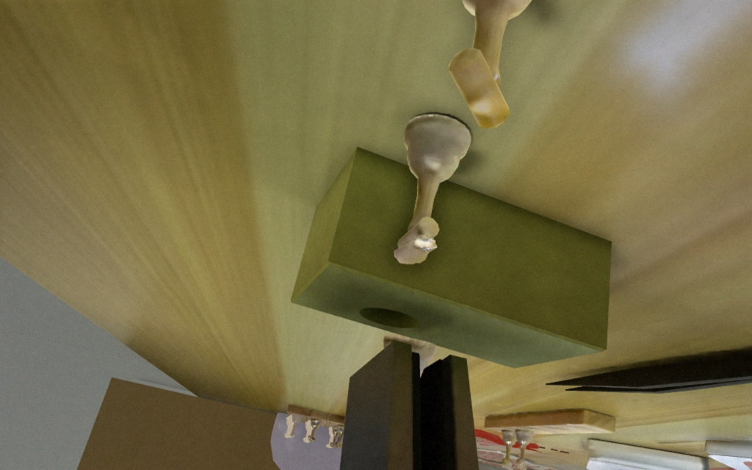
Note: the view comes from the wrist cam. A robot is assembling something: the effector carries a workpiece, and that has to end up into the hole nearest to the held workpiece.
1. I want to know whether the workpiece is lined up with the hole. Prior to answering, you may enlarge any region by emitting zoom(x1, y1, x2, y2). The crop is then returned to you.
zoom(330, 260, 490, 420)
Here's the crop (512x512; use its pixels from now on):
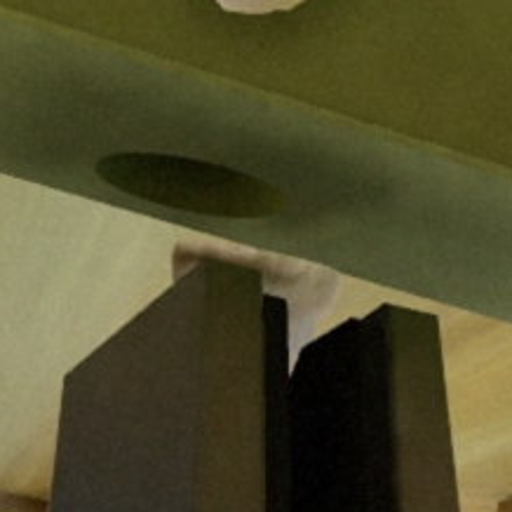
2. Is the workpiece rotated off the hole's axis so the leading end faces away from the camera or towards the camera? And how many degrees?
7 degrees towards
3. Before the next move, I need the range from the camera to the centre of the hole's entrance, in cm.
13.1 cm
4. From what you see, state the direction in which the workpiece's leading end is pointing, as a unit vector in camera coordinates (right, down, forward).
[0.19, -0.94, 0.28]
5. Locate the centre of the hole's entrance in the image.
(191, 186)
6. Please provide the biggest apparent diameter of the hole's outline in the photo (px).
198
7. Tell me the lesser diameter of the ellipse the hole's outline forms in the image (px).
52
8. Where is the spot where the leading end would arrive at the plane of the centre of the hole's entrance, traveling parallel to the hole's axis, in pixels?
(266, 211)
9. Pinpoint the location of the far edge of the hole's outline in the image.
(188, 211)
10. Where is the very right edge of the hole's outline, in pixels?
(289, 206)
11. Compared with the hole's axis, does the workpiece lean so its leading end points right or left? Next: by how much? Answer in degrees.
1 degree left
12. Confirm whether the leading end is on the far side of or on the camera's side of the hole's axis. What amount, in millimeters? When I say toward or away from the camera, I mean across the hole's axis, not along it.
2.6 mm to the far side
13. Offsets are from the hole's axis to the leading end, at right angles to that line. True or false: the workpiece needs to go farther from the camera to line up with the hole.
False
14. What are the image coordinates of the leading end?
(257, 259)
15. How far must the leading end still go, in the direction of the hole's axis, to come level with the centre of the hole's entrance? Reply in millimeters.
3.5 mm
